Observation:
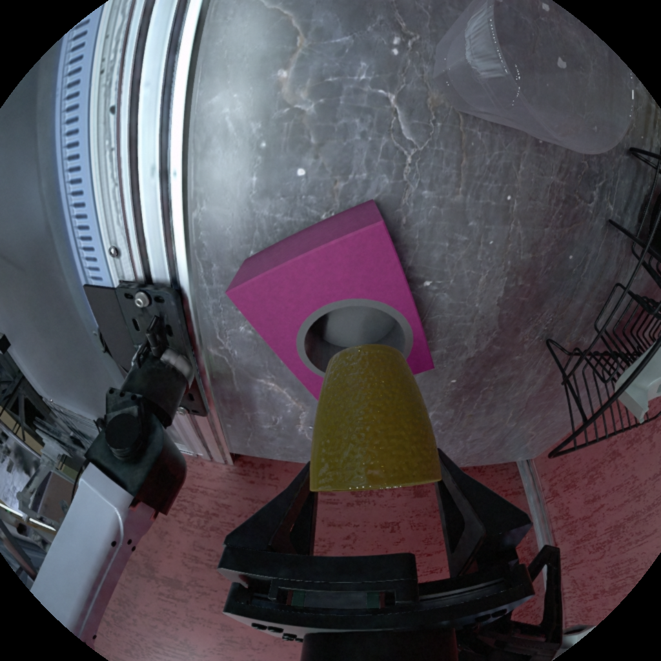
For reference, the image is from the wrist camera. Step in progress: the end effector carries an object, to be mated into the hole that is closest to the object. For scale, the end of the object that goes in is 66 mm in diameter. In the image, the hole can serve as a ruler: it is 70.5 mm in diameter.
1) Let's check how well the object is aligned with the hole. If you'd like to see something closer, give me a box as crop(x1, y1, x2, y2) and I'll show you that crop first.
crop(270, 260, 530, 520)
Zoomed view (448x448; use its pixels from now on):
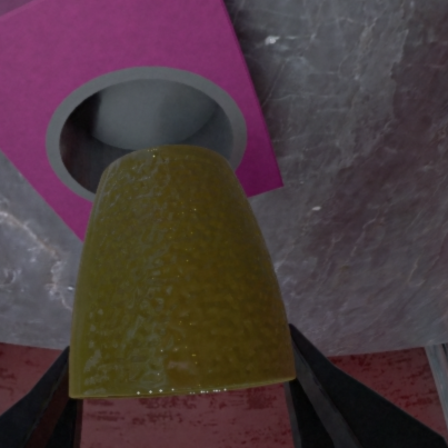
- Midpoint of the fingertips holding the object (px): (180, 354)
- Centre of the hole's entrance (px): (147, 150)

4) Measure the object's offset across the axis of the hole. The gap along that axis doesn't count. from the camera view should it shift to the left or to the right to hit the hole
to the left

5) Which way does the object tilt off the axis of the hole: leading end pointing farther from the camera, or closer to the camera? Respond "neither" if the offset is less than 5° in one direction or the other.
Closer

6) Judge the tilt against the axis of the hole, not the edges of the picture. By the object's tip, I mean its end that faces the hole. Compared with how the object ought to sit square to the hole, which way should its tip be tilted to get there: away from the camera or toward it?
Away from the camera

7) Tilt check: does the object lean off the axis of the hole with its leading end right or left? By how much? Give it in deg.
Left, 1°
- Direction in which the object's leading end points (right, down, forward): [-0.02, -0.82, 0.57]
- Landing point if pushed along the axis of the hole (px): (163, 149)
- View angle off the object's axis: 63°
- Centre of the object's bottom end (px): (166, 177)
